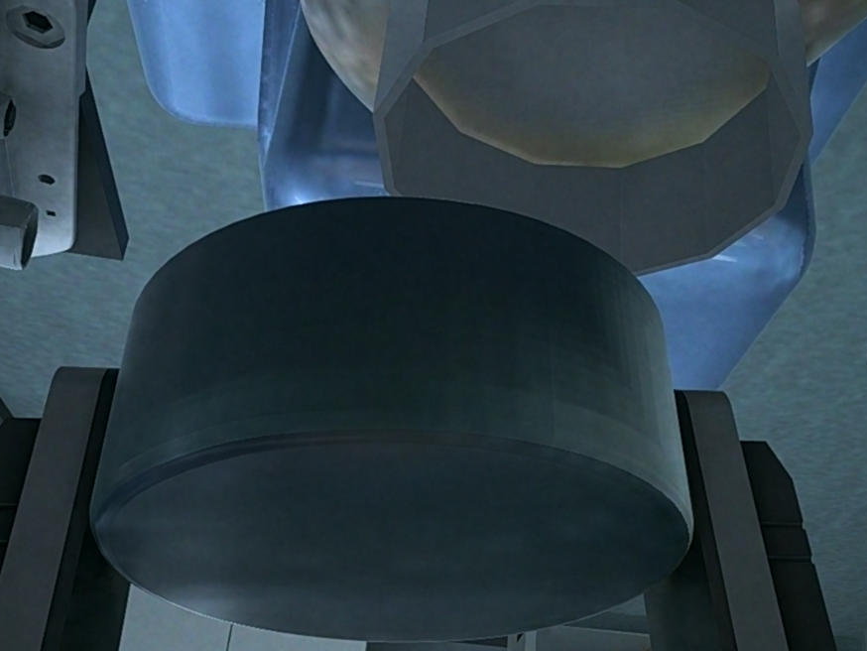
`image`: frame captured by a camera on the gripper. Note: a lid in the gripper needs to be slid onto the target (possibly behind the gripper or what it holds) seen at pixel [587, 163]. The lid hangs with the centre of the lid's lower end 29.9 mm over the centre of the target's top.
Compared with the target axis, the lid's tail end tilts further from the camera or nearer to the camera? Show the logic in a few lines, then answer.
If it were straight, the lid would be seen about 62° from end-on
It's seen about 59° from end-on
Its tail end leans 62 - 59 = 3° nearer to the camera, so its leading end points further from the camera
=> nearer
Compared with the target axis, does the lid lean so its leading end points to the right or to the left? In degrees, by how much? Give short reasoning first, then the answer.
Leading end at (402, 365)
20 mm back along its center line: (399, 526)
If it were straight, that would be at (382, 528)
The difference has a component of 17.1 px to the right
At about 9.31 px/mm, that's 17.1 / 9.31 = 1.8 mm
Its tail end leans asin(1.8 / 20) = 5° that way, so its leading end points to the left
=> 5° left
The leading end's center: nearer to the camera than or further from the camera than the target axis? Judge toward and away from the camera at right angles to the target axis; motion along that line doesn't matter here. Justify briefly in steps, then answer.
Leading end at (402, 365), target at (587, 163)
Gap along the axis ≈ 29.9 mm
Pushed straight on, it lands at (427, 164)
Its miss has a component of 12.9 px further from the camera
Scale that way ≈ 5.05 px/mm
Offset = 12.9 / 5.05 = 2.6 mm
=> further
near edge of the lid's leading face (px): (389, 192)
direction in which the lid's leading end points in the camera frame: [-0.02, -0.87, 0.50]
